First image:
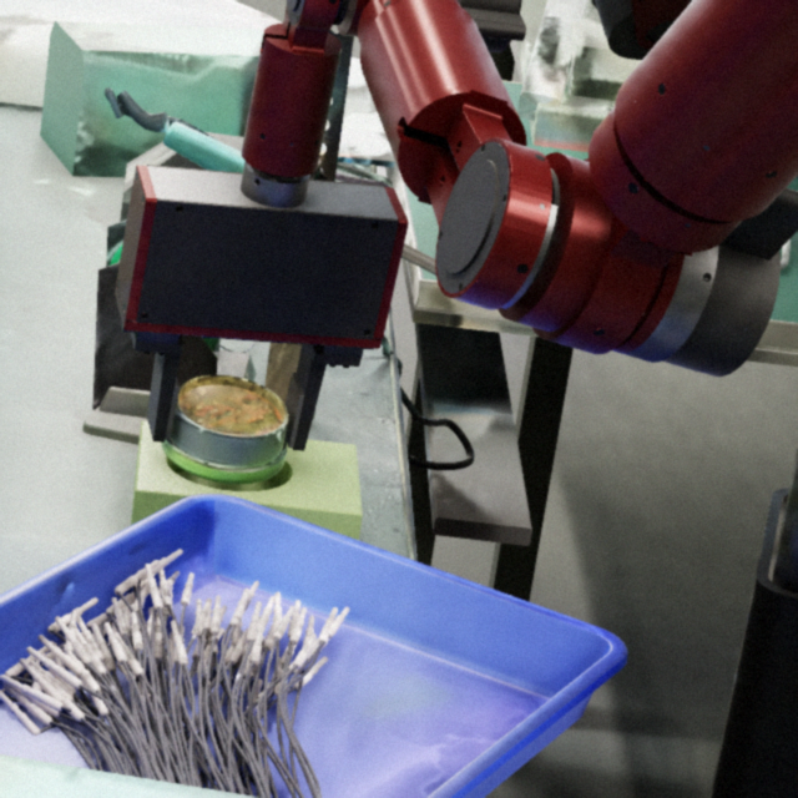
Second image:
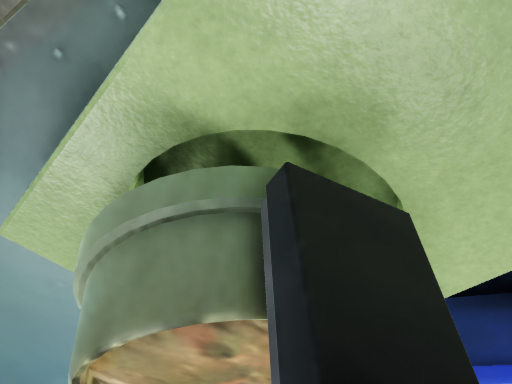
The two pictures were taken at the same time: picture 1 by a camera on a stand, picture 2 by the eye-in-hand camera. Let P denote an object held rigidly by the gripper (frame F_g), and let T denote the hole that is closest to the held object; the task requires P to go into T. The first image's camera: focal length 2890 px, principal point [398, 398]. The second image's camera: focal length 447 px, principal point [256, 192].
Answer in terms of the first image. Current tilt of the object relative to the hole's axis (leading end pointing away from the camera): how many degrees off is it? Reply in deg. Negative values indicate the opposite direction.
10.2
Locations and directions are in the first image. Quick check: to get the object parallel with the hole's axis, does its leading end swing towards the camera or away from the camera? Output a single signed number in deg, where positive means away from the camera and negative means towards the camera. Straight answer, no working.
-10.2
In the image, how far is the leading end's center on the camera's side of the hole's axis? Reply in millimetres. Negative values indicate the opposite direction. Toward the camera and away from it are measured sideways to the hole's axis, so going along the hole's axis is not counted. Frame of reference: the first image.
-4.7
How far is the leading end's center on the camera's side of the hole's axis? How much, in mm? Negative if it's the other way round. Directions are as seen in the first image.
-4.7
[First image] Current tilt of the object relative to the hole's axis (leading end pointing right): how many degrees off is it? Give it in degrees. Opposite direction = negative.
-3.7
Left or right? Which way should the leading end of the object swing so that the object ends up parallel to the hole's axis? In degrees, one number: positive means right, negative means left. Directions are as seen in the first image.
3.7
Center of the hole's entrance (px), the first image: [229, 465]
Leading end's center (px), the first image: [222, 449]
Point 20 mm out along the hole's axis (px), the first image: [233, 433]
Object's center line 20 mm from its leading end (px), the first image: [228, 421]
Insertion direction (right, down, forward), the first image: [-0.14, 0.92, 0.36]
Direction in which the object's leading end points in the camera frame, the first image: [-0.20, 0.83, 0.51]
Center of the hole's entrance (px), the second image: [262, 245]
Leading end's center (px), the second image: [232, 266]
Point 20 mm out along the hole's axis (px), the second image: [254, 311]
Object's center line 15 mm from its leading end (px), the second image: [235, 321]
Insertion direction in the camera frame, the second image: [0.10, -0.68, 0.73]
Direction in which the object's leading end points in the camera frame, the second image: [-0.07, -0.73, 0.68]
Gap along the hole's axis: 7.2 mm
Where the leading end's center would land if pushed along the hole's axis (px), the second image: [236, 245]
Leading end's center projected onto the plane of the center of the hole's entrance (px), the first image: [221, 461]
